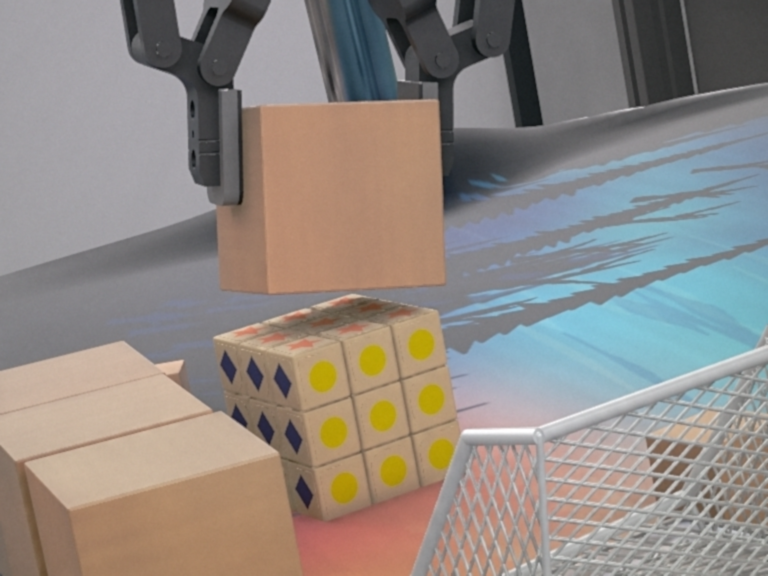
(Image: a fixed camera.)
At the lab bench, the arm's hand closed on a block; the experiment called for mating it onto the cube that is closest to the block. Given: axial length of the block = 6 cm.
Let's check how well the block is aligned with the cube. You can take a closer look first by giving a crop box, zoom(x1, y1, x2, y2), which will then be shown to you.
zoom(190, 60, 590, 460)
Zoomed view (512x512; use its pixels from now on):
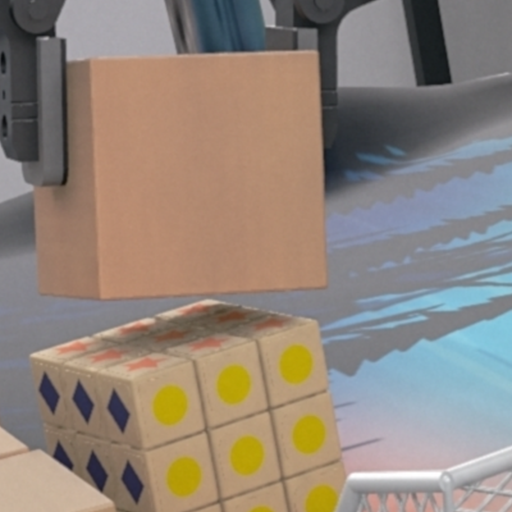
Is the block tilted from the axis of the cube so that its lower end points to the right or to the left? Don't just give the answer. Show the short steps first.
Lower end at (180, 292)
50 mm back along its center line: (171, 96)
If it were straight, that would be at (144, 102)
The difference has a component of 28.6 px to the right
At about 3.94 px/mm, that's 28.6 / 3.94 = 7.3 mm
Its top leans asin(7.3 / 50) = 8° that way, so its lower end points to the left
Answer: left
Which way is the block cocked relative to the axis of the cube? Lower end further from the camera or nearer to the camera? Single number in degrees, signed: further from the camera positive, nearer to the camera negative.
-10
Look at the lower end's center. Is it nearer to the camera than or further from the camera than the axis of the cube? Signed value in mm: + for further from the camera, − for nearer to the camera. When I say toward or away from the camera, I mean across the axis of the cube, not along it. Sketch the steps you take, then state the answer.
Lower end at (180, 292), cube at (171, 335)
Gap along the axis ≈ 10.8 mm
Pushed straight on, it lands at (187, 332)
Its miss has a component of 0.0 px further from the camera
Scale that way ≈ 0.86 px/mm
Offset = 0.0 / 0.86 = 0.0 mm
Answer: 0.0
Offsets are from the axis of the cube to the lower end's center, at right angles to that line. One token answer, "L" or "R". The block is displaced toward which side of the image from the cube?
R
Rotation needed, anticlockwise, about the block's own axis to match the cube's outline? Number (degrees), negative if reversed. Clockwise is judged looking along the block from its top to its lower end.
12
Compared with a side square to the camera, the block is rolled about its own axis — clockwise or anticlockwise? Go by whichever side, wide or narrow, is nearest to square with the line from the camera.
anticlockwise
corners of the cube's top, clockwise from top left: (25, 353), (208, 296), (320, 317), (130, 378)
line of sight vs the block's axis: 88°
